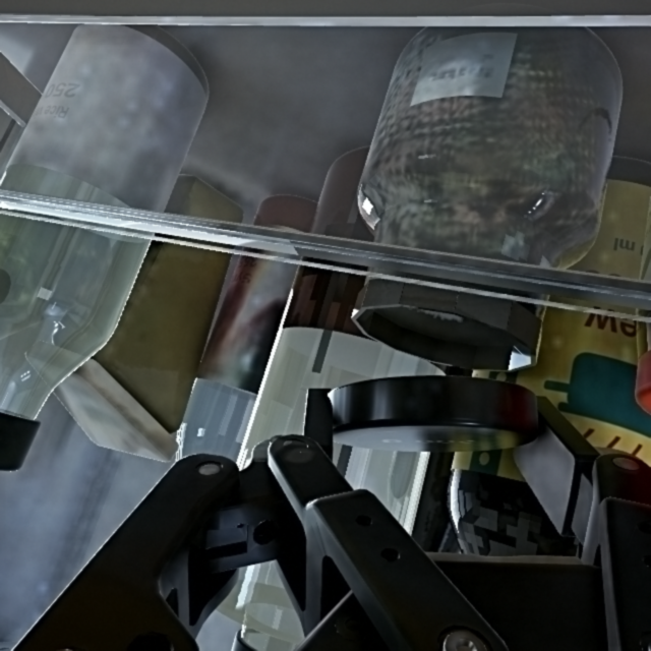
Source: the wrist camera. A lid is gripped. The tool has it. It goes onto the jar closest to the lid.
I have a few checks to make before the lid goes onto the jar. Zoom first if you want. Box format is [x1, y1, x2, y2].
[330, 210, 650, 530]
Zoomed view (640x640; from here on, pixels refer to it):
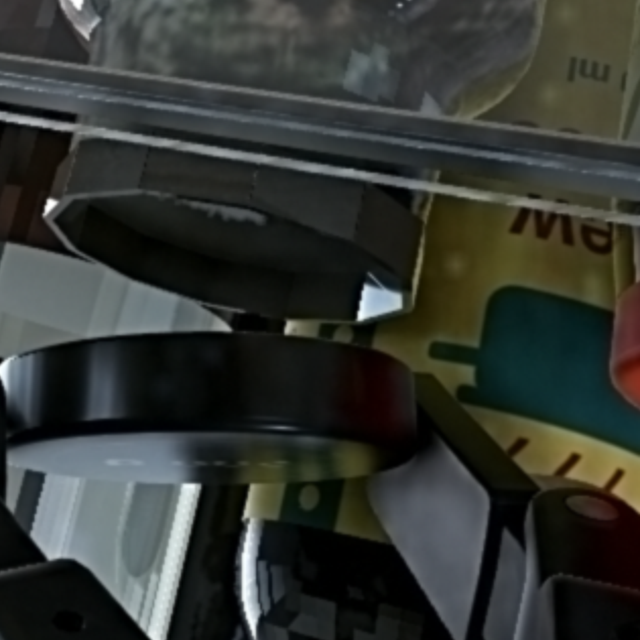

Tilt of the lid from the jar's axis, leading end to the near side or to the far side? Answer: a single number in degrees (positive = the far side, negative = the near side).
2

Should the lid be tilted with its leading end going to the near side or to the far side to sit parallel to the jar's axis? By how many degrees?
near side, 2°

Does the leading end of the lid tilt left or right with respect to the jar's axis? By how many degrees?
left, 15°

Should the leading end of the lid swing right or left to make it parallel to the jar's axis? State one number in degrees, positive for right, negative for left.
15

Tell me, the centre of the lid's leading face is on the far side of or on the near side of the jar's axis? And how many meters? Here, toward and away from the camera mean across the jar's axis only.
far side, 0.0079 m

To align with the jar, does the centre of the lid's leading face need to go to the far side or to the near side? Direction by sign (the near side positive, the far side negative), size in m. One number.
0.0079
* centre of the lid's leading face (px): (195, 378)
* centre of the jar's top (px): (221, 264)
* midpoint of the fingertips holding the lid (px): (182, 414)
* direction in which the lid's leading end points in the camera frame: [0.03, -0.95, 0.32]

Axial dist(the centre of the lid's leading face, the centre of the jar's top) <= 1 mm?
no
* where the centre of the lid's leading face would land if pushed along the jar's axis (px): (220, 279)
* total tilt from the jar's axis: 15°
